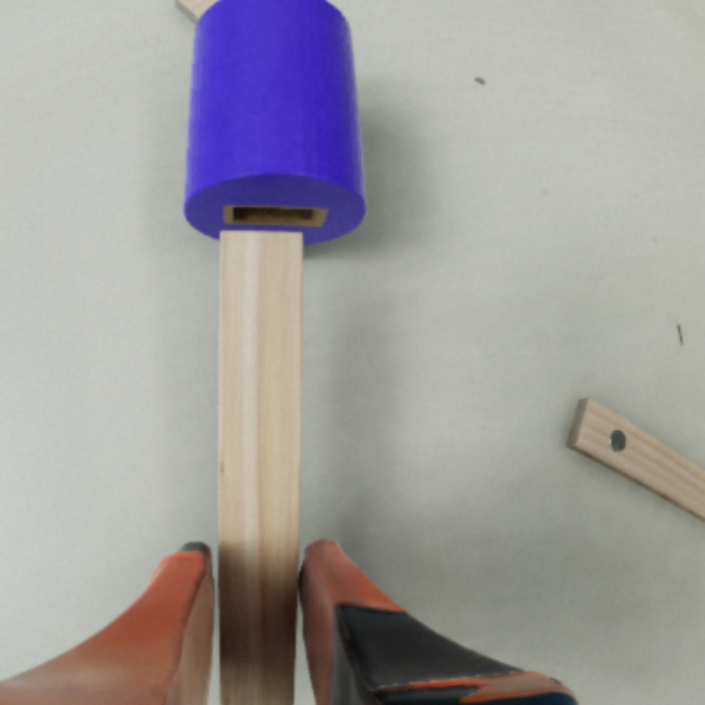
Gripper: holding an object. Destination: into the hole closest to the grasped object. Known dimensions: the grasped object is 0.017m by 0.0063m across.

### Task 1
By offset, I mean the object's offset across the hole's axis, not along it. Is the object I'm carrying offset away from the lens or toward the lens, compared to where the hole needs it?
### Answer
It's offset toward the lens.

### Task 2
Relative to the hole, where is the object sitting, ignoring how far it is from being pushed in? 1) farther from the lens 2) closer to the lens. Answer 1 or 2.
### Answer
2

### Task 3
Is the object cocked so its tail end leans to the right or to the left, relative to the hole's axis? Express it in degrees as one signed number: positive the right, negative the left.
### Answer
-0.5

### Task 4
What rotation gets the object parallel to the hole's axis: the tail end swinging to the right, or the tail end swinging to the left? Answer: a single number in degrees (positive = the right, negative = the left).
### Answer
0.5

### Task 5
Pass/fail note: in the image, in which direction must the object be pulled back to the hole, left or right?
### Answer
Right

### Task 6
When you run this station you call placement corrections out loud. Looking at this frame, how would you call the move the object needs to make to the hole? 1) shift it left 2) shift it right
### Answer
2

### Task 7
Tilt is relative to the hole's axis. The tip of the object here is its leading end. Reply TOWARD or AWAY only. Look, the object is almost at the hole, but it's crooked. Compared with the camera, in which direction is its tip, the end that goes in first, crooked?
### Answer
TOWARD

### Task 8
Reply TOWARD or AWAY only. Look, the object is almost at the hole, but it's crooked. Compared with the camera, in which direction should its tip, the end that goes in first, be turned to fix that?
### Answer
AWAY

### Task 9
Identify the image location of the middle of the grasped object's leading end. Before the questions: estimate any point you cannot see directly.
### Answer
(261, 234)

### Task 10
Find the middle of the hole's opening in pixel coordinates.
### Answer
(274, 215)

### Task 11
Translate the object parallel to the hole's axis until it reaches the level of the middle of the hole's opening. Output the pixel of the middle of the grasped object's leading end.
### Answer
(261, 197)

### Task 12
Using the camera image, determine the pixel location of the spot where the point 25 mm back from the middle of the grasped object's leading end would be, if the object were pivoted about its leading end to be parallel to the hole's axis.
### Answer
(261, 348)

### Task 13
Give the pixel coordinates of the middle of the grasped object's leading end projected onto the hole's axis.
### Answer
(275, 250)
